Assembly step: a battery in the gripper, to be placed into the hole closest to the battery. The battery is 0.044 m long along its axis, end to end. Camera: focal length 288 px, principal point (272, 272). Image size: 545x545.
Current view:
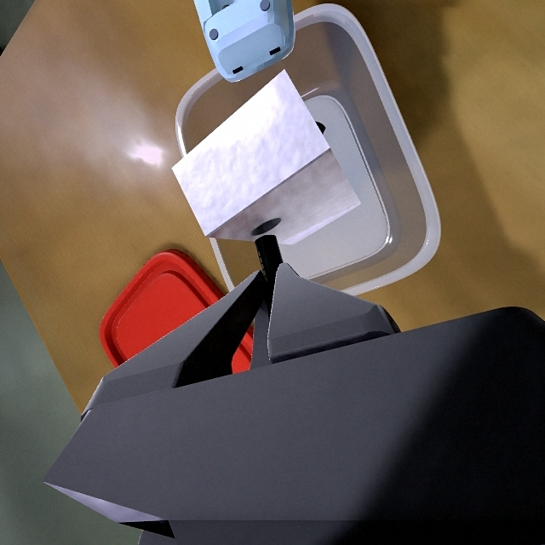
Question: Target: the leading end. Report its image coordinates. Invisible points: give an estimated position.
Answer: (264, 236)
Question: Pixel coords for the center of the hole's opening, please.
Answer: (266, 227)
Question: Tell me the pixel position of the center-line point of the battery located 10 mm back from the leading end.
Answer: (270, 256)
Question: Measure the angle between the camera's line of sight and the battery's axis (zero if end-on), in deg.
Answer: 71
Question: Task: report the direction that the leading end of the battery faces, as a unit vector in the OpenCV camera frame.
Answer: [-0.26, -0.94, 0.21]
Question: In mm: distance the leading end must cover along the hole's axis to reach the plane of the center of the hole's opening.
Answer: 3.3 mm
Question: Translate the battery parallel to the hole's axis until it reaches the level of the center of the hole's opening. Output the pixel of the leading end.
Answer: (261, 230)
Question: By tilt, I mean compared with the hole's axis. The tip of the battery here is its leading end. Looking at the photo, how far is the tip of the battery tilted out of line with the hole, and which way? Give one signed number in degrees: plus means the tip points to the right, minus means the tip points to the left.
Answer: 11°
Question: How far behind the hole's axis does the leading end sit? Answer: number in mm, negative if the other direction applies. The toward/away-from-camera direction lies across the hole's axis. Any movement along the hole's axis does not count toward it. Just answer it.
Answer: 0.4
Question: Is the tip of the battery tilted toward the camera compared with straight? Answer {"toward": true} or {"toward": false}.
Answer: {"toward": false}
